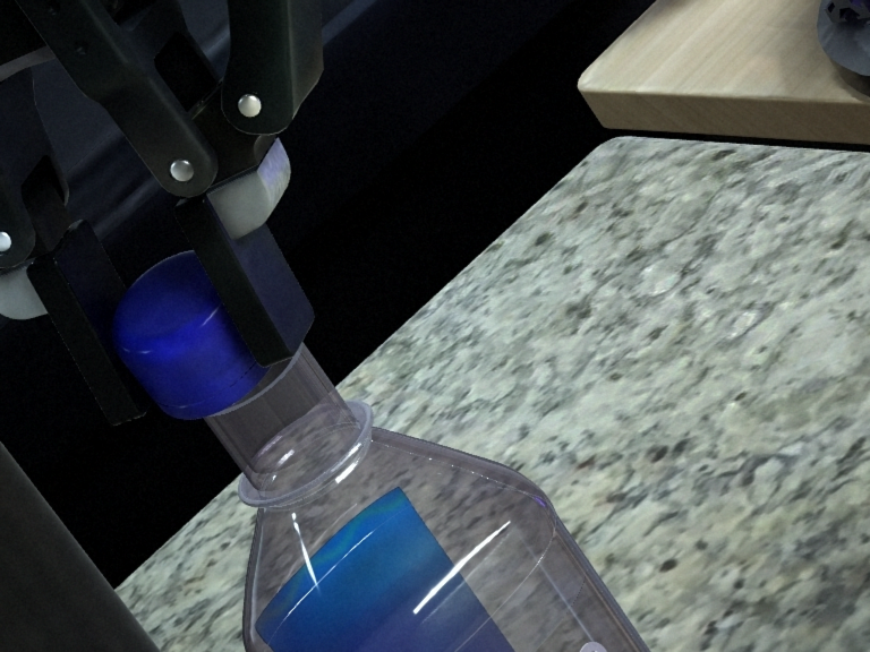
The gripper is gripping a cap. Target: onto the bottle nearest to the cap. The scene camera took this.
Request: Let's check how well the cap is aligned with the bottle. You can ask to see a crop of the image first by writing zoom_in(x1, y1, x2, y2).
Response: zoom_in(100, 190, 370, 460)
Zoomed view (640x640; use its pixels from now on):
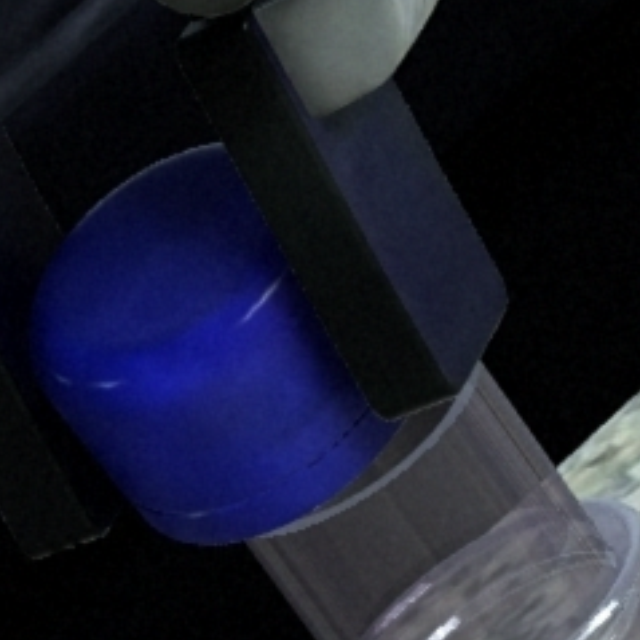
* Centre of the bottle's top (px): (354, 439)
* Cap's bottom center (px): (282, 406)
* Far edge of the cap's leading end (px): (222, 326)
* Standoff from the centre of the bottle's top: 6.0 mm
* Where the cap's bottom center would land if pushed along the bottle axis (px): (321, 460)

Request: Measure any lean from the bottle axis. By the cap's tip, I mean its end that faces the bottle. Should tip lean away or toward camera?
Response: toward

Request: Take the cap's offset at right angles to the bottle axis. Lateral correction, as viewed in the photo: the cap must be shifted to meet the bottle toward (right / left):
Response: Right

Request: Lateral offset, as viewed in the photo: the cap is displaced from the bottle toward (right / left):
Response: Left
